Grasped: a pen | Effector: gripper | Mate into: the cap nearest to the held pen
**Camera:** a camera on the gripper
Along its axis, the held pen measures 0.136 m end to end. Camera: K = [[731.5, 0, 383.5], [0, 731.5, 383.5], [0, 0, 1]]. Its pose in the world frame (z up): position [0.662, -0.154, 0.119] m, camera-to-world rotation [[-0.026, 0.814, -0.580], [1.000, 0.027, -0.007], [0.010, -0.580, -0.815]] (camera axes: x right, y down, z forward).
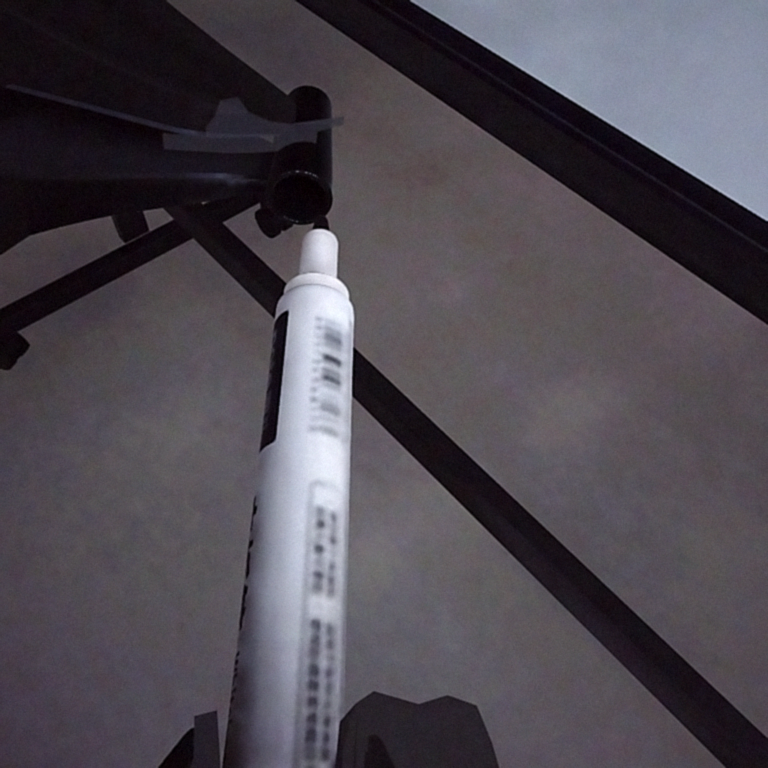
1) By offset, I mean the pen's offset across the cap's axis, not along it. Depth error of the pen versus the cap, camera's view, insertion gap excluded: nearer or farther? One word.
farther
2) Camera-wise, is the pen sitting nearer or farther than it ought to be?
farther
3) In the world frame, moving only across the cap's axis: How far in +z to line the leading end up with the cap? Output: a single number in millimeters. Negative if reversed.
2.3
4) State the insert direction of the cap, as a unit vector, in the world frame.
[-1.00, -0.04, -0.06]
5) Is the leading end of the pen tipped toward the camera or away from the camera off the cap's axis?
toward
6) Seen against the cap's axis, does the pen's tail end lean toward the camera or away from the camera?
away
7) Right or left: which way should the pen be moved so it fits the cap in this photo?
left
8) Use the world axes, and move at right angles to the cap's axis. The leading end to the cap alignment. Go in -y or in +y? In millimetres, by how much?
-y, 4.9 mm
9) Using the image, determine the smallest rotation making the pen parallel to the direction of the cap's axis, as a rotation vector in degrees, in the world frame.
[0, -3, 1]
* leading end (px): [321, 216]
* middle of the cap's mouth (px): [299, 199]
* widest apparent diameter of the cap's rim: 55 px
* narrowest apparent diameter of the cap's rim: 44 px
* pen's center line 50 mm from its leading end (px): [308, 410]
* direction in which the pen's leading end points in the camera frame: [0.00, -0.81, 0.58]
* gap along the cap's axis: 3.0 mm
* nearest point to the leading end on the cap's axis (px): [298, 207]
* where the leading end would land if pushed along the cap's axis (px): [322, 207]
